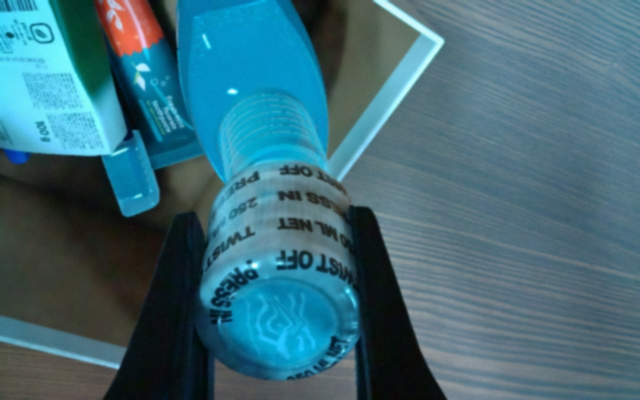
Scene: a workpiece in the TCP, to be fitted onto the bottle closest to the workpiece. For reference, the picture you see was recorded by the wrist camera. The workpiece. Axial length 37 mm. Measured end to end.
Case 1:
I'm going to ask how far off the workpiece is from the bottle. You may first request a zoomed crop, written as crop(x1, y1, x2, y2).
crop(110, 60, 450, 400)
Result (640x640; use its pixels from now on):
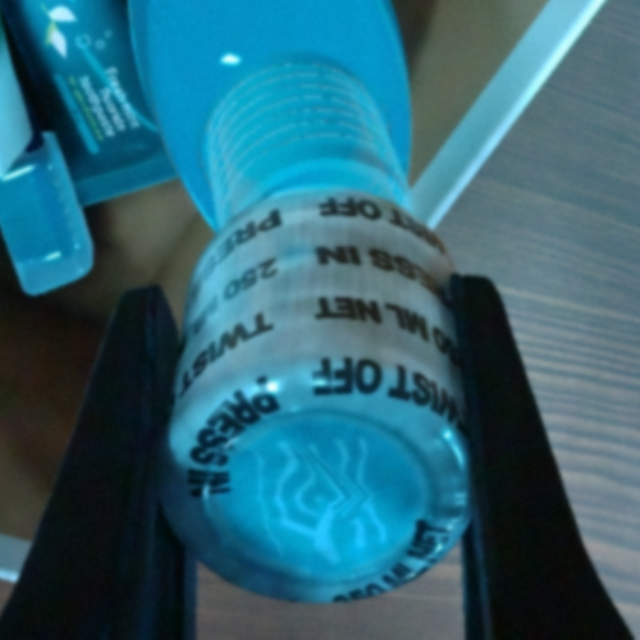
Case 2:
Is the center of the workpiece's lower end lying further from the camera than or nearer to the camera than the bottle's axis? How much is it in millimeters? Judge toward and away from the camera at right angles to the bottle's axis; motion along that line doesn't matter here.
further, 4.5 mm
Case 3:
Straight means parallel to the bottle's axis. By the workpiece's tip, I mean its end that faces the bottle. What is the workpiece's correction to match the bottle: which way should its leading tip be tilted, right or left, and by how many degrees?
Left, 9 degrees
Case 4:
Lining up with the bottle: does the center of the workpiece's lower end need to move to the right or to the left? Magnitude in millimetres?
right, 1.2 mm
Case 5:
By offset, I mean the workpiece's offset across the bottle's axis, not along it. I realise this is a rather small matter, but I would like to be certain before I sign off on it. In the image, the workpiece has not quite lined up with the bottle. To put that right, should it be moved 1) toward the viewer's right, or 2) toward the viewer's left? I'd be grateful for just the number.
1
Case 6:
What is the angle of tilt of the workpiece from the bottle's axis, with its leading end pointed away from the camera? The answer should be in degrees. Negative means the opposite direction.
6
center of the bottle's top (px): [322, 241]
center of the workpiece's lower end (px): [326, 291]
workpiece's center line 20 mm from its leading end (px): [322, 393]
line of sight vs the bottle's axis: 36°
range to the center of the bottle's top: 14.3 cm
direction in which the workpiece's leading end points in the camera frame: [-0.03, -0.53, 0.85]
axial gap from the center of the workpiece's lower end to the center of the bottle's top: 4.0 mm
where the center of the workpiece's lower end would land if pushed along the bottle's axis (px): [320, 271]
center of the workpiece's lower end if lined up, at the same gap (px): [328, 260]
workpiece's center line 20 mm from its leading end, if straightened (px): [355, 401]
